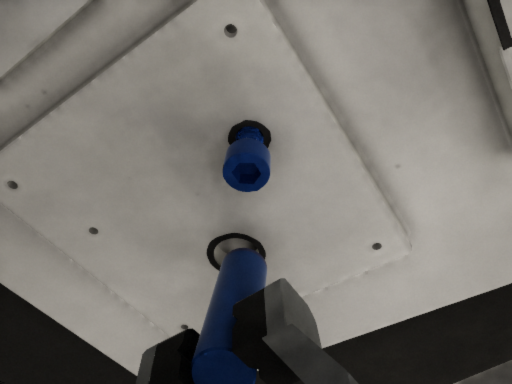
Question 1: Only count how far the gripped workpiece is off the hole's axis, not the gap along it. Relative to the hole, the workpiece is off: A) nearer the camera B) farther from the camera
A

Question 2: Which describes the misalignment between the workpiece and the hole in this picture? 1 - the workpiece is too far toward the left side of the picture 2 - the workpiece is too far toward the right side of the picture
2

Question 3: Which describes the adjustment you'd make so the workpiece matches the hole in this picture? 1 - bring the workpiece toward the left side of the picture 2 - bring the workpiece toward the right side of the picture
1

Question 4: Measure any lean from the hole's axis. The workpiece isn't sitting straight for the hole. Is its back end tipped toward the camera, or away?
Toward

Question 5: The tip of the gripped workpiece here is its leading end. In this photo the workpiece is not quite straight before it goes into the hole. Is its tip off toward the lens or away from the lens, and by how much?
Away from the lens, 16°

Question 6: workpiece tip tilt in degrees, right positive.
4
